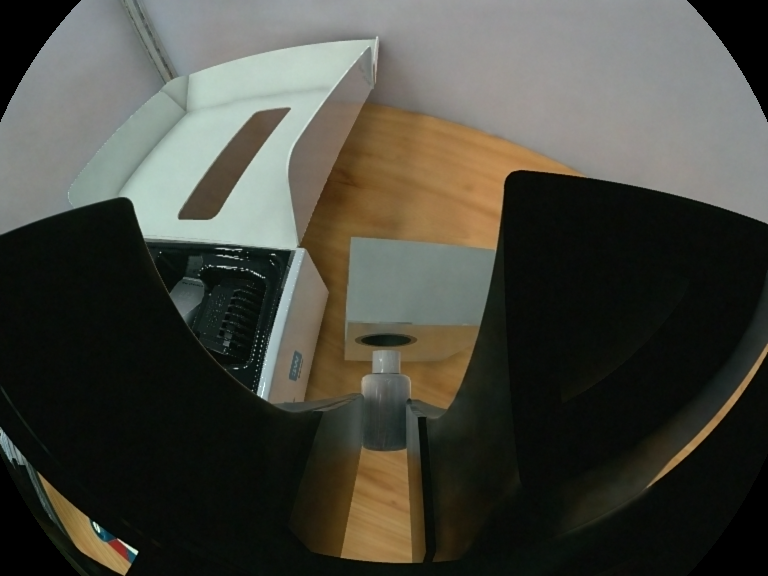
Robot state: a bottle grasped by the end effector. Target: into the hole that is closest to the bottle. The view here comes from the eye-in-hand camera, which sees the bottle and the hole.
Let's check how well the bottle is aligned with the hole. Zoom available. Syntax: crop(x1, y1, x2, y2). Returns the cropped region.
crop(290, 280, 490, 480)
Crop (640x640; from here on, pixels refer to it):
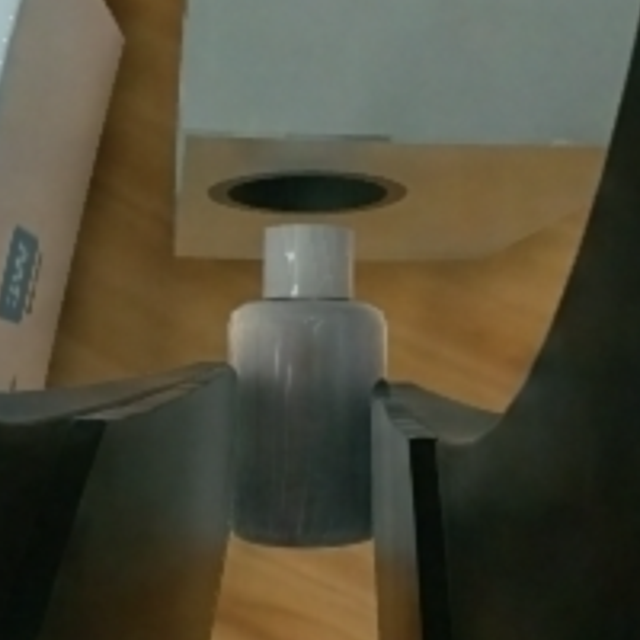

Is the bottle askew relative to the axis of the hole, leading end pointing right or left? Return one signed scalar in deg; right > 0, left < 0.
+1

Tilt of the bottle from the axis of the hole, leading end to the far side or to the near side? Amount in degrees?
near side, 4 degrees

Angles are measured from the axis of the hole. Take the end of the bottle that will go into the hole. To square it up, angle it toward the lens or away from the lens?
Away from the lens

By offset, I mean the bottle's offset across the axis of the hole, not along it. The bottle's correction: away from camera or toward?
Away from the camera.

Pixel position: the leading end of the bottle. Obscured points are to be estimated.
x=308, y=229

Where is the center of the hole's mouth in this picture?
x=307, y=195

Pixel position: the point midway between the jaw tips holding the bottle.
x=306, y=365

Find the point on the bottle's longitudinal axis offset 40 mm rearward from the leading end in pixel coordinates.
x=306, y=526

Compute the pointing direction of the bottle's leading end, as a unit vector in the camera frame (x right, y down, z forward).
[0.01, -0.94, 0.34]

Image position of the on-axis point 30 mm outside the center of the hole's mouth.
x=309, y=411

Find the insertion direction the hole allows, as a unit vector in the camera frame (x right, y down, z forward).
[-0.01, -0.92, 0.40]

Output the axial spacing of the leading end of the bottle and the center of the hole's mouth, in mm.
5.7 mm

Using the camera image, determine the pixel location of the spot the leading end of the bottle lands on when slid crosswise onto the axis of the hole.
x=308, y=235

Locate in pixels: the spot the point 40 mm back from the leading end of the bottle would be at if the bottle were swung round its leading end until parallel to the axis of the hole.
x=311, y=530
